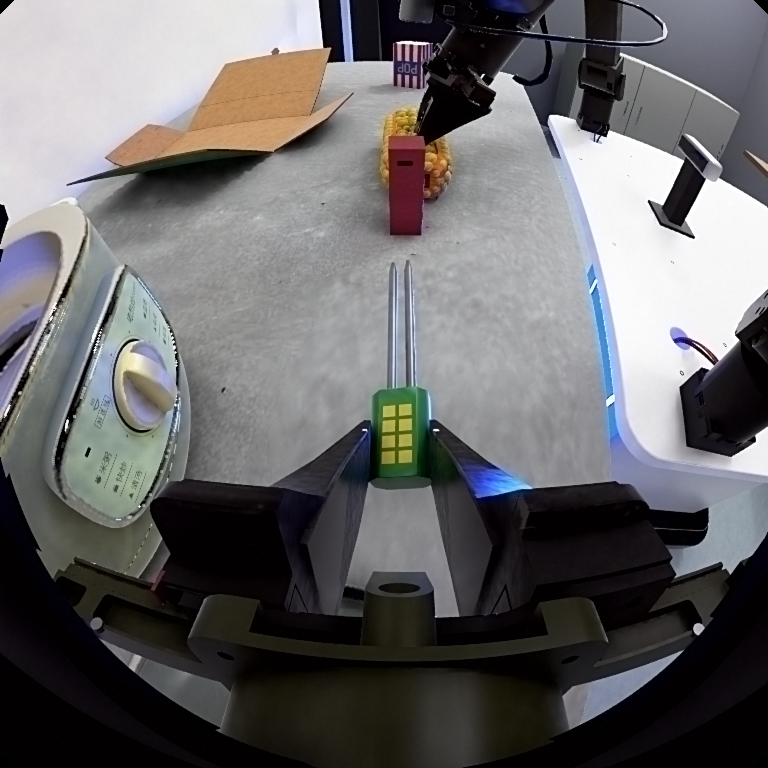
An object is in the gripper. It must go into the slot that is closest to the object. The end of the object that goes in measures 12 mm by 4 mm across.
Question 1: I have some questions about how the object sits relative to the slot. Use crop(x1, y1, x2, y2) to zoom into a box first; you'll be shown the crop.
crop(290, 110, 500, 320)
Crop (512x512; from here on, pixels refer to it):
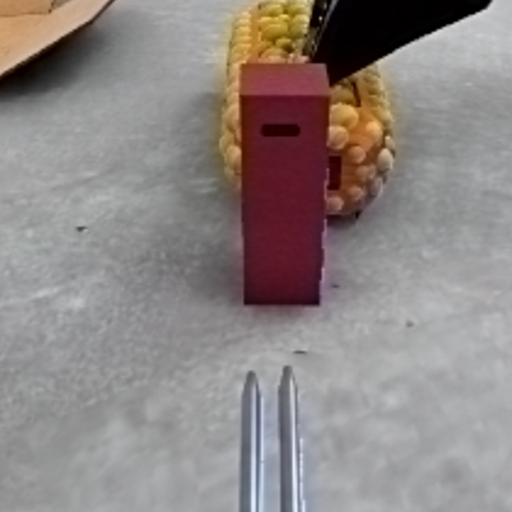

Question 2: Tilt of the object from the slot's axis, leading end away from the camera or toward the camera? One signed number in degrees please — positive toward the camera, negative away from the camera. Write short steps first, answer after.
Leading end at (269, 370)
30 mm back along its center line: (270, 467)
If it were straight, that would be at (271, 470)
The difference has a component of 2.7 px toward the camera
At about 3.43 px/mm, that's 2.7 / 3.43 = 0.8 mm
Its tail end leans asin(0.8 / 30) = 2° that way, so its leading end points away from the camera
Final answer: -2

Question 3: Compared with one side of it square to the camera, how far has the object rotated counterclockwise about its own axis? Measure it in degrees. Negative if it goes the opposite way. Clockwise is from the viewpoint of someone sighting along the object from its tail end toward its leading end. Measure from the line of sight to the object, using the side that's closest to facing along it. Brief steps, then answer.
Across its leading end, its midline runs from (246, 374) to (292, 367)
Square to the camera, that would run from (245, 370) to (292, 370)
So it's rolled about 11° counterclockwise
Final answer: 11

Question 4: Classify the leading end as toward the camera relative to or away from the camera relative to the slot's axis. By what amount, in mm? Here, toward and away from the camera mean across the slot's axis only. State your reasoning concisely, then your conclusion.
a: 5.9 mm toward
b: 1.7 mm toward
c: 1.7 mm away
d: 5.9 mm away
Leading end at (269, 370), slot at (280, 130)
Gap along the axis ≈ 118.0 mm
Pushed straight in, it lands at (263, 135)
Its miss has a component of 4.6 px away from the camera
Scale that way ≈ 2.71 px/mm
Offset = 4.6 / 2.71 = 1.7 mm
Final answer: c

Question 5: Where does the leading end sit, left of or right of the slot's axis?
left

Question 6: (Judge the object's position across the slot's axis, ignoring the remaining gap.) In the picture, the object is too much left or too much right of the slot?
Too much left

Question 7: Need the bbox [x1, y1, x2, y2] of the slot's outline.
[259, 123, 300, 136]

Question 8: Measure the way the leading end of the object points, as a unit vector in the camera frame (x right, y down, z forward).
[0.02, -0.85, 0.52]

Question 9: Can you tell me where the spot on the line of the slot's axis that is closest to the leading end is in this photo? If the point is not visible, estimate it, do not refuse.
(293, 364)

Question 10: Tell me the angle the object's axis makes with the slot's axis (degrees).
1 degree
